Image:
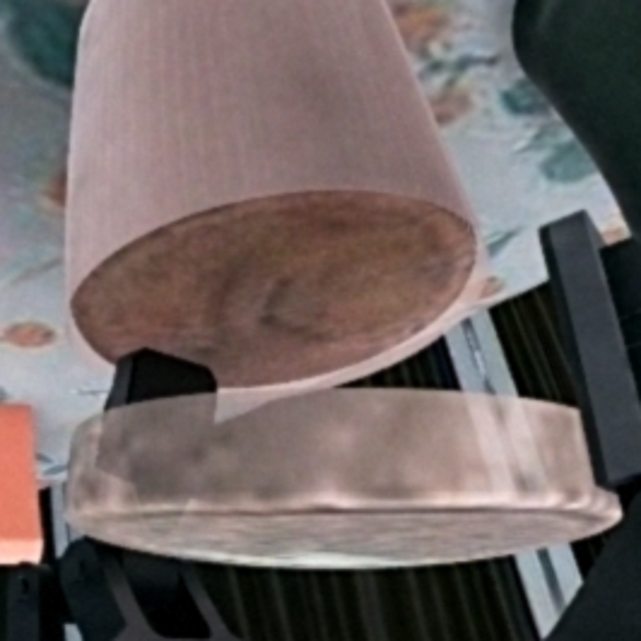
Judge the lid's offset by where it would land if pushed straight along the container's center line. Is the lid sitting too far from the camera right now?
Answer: No

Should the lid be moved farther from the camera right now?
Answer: Yes

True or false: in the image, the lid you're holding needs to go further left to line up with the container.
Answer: True

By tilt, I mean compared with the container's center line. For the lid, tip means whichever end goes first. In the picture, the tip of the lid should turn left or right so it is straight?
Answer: left

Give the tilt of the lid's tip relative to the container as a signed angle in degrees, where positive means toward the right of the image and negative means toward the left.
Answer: +12°
